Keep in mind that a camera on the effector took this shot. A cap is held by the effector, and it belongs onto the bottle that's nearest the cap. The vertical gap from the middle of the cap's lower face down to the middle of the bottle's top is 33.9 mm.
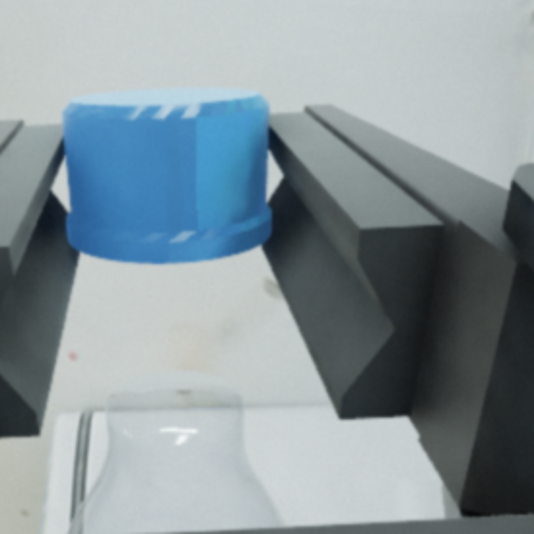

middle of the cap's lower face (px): [169, 231]
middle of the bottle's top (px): [174, 402]
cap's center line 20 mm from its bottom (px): [164, 101]
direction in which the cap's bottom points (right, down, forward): [0.04, 0.91, 0.41]
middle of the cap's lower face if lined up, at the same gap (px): [168, 227]
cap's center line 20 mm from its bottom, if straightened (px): [165, 101]
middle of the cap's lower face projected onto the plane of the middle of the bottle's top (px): [174, 409]
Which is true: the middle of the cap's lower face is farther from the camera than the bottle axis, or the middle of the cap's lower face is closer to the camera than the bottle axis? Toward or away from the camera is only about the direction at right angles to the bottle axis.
closer
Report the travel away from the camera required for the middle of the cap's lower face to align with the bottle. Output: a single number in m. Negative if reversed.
+0.0024
